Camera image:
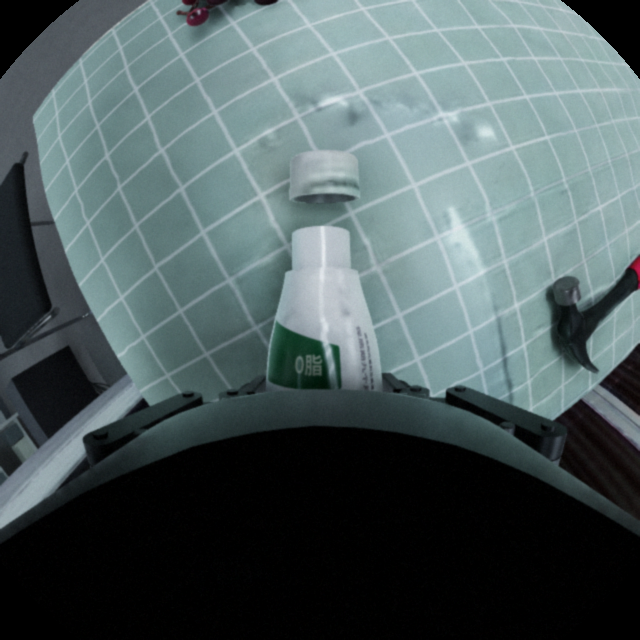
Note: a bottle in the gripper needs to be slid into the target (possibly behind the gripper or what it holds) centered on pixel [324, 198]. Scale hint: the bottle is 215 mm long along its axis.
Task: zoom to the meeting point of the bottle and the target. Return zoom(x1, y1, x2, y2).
zoom(140, 140, 410, 410)
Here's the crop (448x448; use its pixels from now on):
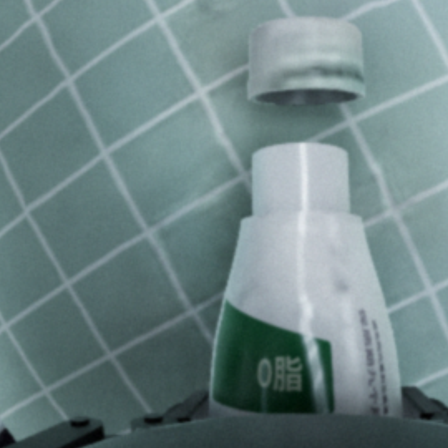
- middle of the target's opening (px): (306, 97)
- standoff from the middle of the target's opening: 19.5 mm
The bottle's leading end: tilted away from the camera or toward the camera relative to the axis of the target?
away
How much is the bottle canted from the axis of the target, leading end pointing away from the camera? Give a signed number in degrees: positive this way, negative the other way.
13.5
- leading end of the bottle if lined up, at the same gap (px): (307, 156)
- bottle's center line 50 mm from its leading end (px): (303, 314)
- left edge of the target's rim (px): (254, 99)
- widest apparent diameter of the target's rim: 104 px
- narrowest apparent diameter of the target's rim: 15 px
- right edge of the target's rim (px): (358, 97)
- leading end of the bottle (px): (299, 156)
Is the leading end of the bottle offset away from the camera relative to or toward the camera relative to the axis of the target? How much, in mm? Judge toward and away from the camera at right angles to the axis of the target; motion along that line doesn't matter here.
Unclear from this view: probably between 9.0 mm toward and 6.0 mm away. I'd look again from closer, or from another side.
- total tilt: 13.5 deg
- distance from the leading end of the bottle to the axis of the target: 5.0 mm
